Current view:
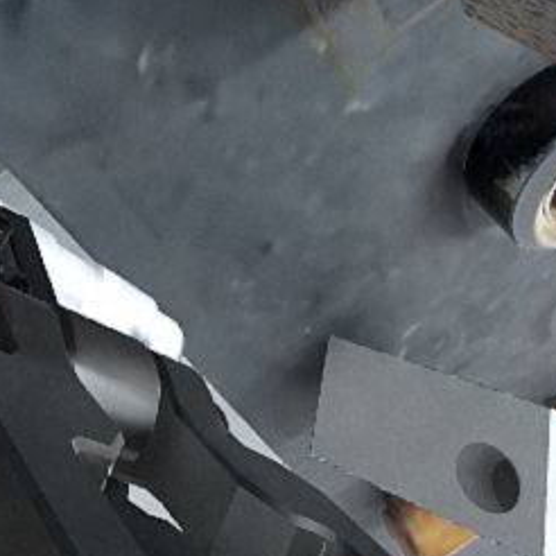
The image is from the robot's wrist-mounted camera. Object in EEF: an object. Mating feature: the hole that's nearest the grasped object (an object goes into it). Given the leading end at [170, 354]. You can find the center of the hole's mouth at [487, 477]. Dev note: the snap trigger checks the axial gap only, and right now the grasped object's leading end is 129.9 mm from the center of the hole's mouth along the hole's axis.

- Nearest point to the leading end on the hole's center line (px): [192, 368]
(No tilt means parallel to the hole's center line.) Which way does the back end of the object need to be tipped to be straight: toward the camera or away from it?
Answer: The back end needs to be tipped toward the camera.
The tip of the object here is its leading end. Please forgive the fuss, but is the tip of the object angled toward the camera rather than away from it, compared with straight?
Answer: Yes
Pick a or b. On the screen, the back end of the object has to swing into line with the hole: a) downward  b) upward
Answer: a
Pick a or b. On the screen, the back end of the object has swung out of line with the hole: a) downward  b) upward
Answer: b
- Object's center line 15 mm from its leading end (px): [102, 310]
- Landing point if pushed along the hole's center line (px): [466, 465]
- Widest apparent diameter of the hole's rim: 79 px
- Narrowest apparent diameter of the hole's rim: 56 px
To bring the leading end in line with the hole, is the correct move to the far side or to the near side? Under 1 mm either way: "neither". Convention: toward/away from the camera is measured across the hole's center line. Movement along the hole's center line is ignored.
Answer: Near side
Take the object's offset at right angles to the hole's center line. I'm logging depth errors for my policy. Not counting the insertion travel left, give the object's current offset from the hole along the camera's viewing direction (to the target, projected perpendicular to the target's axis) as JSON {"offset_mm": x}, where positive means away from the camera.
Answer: {"offset_mm": 5.1}
